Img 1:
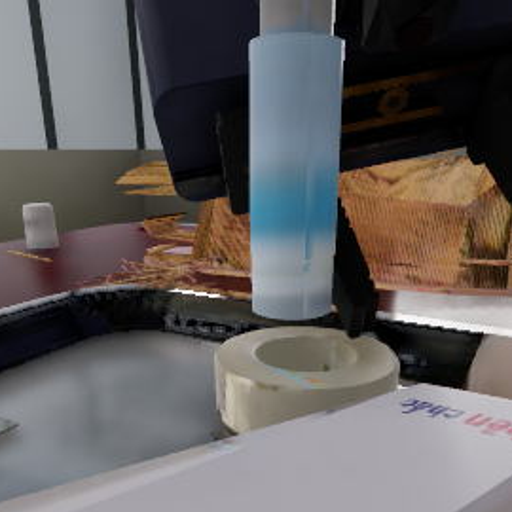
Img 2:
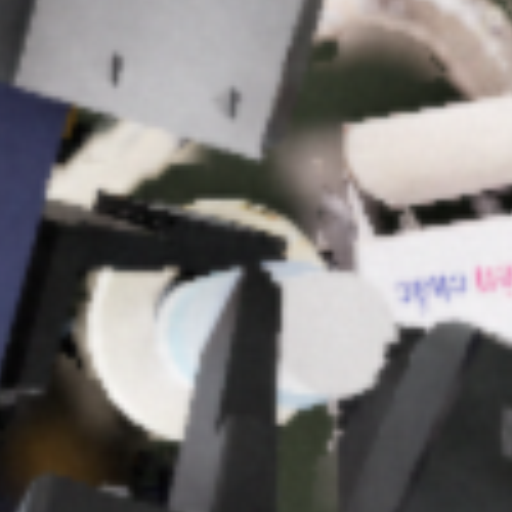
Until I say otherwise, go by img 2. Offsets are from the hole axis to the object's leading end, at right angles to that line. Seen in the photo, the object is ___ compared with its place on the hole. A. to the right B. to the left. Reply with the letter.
B

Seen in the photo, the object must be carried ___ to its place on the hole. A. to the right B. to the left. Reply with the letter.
A

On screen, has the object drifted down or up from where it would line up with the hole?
Down

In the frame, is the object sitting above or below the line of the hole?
Below
